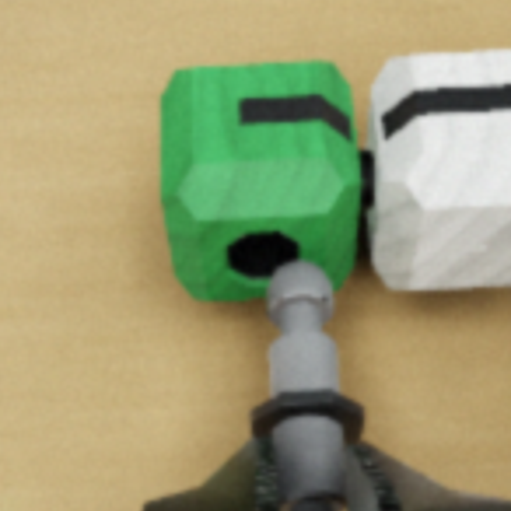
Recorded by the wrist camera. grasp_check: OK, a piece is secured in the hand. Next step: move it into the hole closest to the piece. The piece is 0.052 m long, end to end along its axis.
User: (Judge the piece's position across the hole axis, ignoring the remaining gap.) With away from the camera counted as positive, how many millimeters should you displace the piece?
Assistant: -2.8 mm
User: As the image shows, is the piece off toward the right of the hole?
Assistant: Yes
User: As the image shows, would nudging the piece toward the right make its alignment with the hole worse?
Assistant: Yes
